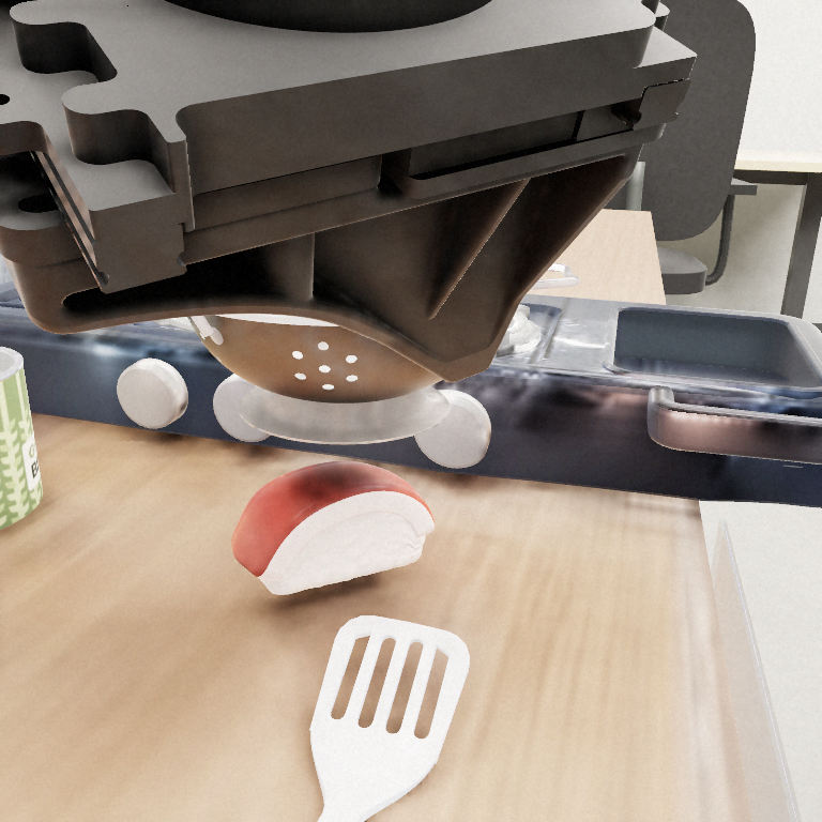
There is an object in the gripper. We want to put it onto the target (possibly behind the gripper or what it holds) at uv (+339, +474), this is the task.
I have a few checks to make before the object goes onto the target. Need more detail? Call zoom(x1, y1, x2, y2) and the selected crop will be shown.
zoom(150, 290, 430, 570)
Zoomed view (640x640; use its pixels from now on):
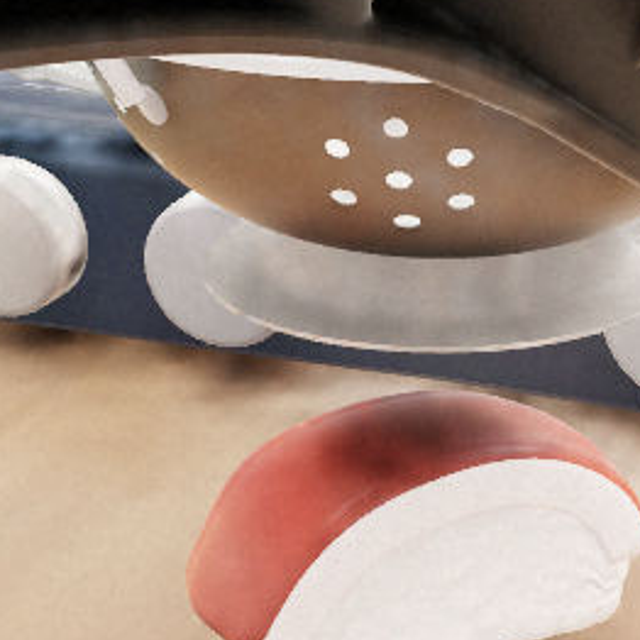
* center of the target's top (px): (432, 421)
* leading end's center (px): (445, 265)
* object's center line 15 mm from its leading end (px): (445, 151)
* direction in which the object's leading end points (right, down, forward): [-0.02, 0.94, 0.35]
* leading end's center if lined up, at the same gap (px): (430, 275)
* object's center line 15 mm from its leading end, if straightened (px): (445, 151)
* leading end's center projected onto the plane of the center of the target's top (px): (446, 408)

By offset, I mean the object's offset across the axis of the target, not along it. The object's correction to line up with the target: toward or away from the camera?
Toward

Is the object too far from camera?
Yes

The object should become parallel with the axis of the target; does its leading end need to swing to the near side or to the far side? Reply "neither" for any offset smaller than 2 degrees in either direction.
neither
